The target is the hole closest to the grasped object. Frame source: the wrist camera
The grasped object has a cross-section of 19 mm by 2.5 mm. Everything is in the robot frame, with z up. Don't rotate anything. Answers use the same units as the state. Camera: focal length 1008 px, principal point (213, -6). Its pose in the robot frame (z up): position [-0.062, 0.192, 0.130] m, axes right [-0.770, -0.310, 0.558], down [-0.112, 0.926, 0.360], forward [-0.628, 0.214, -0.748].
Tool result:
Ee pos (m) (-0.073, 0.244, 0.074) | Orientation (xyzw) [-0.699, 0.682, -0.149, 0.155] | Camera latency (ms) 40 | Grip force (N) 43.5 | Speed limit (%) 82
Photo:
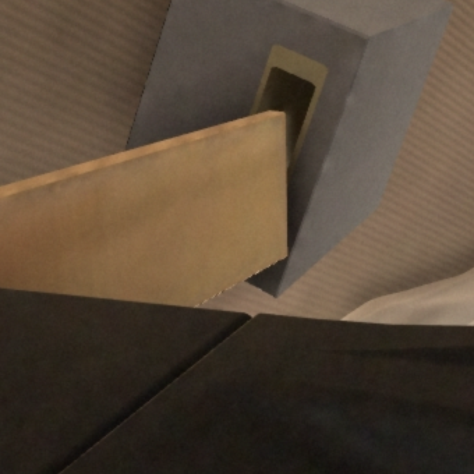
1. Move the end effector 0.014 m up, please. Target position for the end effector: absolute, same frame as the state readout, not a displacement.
(-0.073, 0.244, 0.088)

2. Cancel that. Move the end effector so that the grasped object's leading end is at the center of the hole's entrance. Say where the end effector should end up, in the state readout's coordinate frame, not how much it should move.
(-0.074, 0.242, 0.069)
